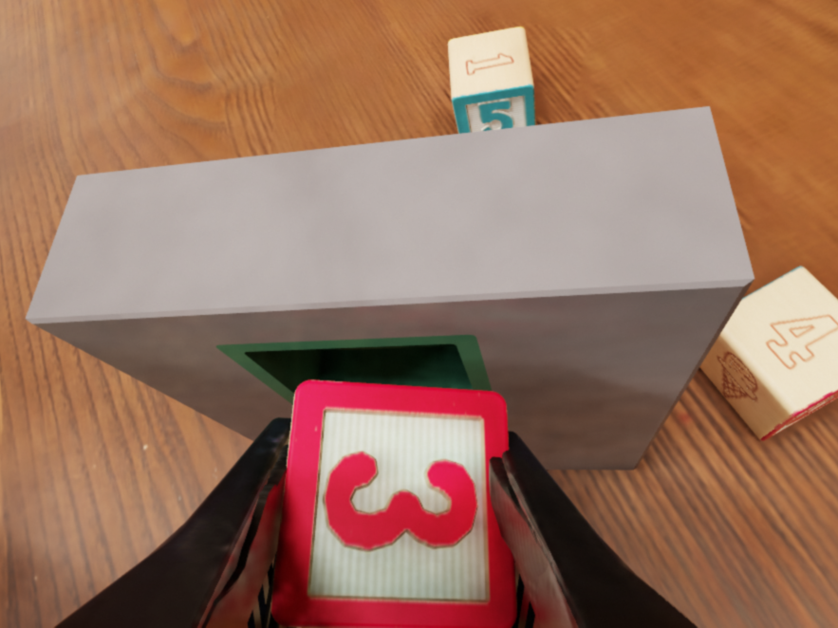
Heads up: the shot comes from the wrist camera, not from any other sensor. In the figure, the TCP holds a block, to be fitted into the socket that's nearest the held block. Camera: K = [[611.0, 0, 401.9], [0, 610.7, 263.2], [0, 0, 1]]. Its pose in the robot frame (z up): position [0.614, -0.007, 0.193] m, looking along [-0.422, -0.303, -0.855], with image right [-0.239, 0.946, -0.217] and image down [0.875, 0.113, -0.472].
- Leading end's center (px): [391, 410]
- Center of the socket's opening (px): [373, 382]
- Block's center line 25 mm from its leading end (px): [385, 585]
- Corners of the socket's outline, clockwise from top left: [242, 352], [455, 343], [480, 407], [315, 410]
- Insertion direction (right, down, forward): [0.04, -0.88, 0.47]
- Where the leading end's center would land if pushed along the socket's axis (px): [394, 363]
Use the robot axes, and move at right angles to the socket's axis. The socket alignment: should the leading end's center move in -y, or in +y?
-y
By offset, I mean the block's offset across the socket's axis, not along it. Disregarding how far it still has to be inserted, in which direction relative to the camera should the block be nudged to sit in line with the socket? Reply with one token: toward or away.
away
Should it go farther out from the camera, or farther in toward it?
Farther out from the camera, 11.4 mm.
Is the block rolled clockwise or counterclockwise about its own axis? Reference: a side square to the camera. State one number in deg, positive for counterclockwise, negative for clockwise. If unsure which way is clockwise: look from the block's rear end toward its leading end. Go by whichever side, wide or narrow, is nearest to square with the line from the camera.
-6
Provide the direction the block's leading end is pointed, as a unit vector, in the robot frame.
[-0.98, -0.21, 0.01]
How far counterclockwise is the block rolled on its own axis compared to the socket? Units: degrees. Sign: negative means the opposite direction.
-19
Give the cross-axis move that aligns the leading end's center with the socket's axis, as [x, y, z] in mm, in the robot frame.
[1.3, -6.1, -10.1]
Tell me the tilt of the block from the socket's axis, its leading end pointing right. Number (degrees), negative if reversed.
-1
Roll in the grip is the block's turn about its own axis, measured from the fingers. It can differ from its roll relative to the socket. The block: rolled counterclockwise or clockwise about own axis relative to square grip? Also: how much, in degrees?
Clockwise, 6 degrees
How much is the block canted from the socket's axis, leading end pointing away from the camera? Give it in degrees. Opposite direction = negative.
-1
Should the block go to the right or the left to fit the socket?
It should go to the left.
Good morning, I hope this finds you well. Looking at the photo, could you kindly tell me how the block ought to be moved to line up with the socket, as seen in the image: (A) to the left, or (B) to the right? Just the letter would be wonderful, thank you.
A
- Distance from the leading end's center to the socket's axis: 11.9 mm
